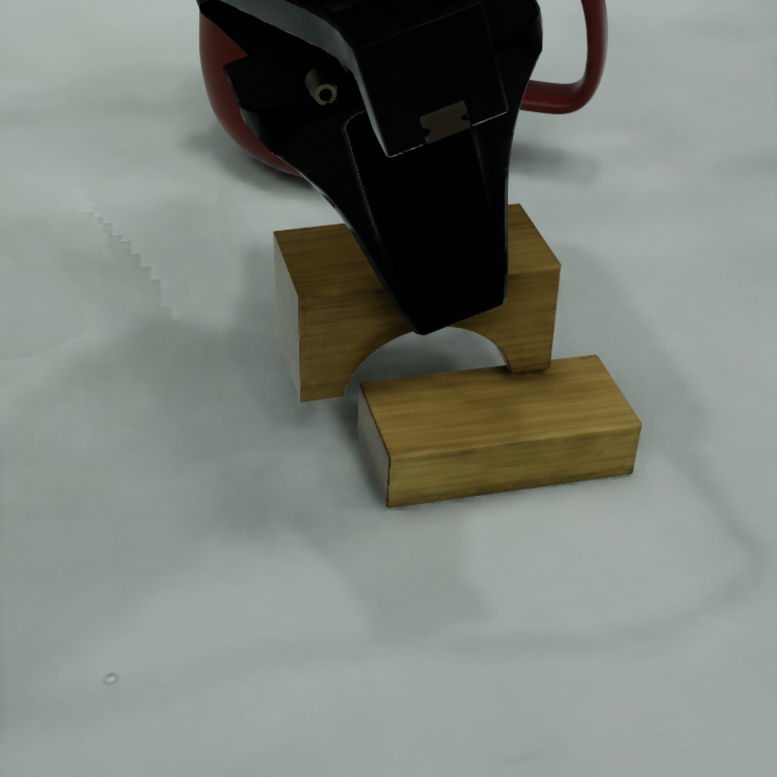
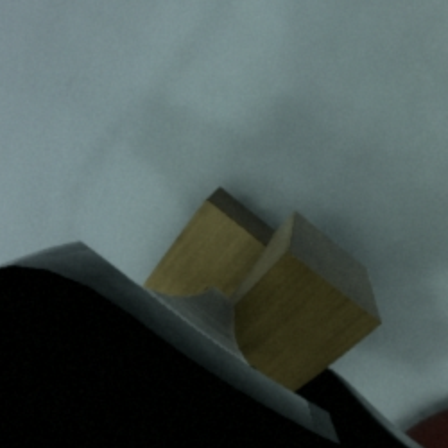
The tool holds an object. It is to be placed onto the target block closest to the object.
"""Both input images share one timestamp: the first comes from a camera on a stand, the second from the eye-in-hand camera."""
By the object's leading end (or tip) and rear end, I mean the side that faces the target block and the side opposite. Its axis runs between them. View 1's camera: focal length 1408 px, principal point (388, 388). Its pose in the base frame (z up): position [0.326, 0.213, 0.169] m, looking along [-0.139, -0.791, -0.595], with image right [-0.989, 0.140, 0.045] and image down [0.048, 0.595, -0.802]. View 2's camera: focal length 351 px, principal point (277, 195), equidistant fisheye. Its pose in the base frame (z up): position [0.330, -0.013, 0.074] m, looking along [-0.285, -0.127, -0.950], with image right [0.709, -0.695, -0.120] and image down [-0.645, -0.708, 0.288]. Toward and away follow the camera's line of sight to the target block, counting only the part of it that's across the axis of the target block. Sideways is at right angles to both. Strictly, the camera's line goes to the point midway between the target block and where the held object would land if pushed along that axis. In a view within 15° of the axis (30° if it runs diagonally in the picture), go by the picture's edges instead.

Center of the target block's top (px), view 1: (499, 402)
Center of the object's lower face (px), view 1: (411, 349)
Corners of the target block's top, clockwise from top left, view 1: (357, 380), (598, 351), (645, 424), (388, 458)
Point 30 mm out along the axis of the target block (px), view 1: (512, 288)
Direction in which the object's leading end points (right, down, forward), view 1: [-0.02, 0.80, 0.60]
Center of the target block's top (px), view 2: (192, 287)
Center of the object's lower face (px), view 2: (270, 303)
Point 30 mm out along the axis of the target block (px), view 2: (156, 344)
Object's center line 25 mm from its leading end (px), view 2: (259, 355)
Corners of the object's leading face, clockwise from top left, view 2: (294, 209), (368, 269), (252, 371), (187, 327)
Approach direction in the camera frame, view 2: [0.12, -0.29, 0.95]
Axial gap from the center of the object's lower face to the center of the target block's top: 0.9 mm
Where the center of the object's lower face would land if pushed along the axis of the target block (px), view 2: (270, 301)
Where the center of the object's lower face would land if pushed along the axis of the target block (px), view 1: (411, 352)
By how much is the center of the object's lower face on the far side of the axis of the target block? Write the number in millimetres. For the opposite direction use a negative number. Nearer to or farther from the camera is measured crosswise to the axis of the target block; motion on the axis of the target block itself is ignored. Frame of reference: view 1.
16.0
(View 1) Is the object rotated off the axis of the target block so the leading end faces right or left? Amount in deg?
Right, 1°
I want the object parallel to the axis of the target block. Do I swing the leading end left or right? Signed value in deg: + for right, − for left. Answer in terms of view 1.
-1
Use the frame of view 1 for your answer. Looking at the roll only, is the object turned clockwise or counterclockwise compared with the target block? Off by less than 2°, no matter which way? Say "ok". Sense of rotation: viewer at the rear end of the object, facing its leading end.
ok
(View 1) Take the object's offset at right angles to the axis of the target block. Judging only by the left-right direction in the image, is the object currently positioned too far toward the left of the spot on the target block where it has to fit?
Yes
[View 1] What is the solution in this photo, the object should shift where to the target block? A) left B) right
B
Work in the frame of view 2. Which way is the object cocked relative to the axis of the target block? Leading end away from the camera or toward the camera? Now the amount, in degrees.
Away, 1°
